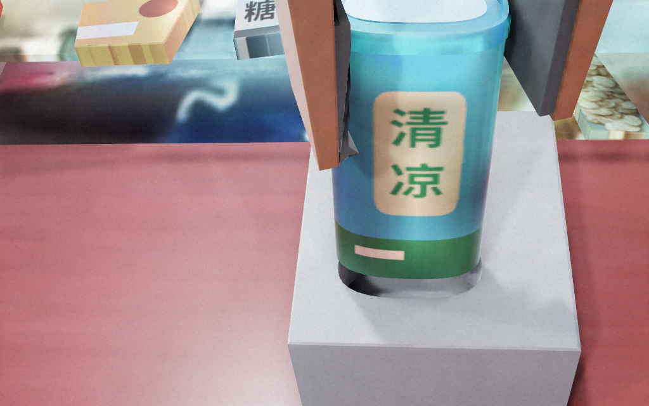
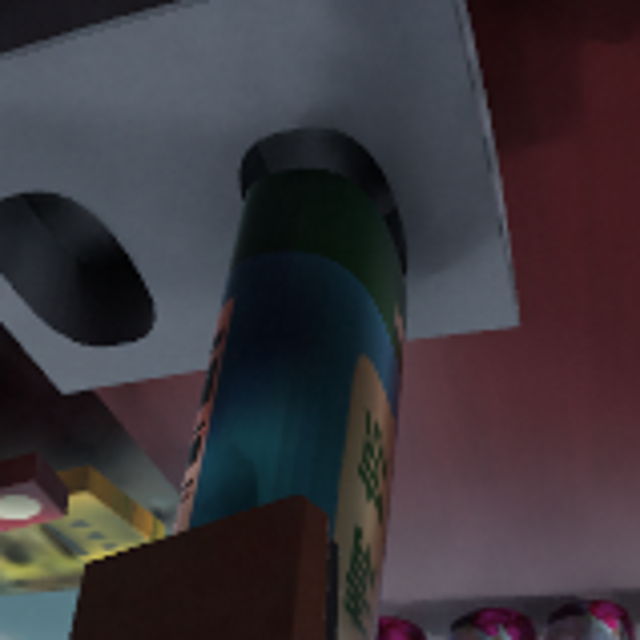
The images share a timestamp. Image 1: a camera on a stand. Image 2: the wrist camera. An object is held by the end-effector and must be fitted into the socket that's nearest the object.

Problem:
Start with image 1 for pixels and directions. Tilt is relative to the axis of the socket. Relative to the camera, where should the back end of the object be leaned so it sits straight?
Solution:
Toward the camera
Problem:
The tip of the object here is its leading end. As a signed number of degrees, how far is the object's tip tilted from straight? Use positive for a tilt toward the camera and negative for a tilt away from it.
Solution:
+5°
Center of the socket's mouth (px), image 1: [409, 265]
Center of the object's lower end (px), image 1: [407, 249]
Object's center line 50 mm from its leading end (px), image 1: [411, 106]
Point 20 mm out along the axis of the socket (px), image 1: [408, 221]
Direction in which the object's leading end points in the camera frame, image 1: [0.05, 0.70, 0.71]
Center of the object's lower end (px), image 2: [328, 265]
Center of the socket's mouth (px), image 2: [327, 225]
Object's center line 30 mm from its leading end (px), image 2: [303, 436]
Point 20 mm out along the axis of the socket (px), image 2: [326, 329]
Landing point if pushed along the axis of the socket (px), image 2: [328, 226]
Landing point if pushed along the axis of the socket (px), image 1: [408, 265]
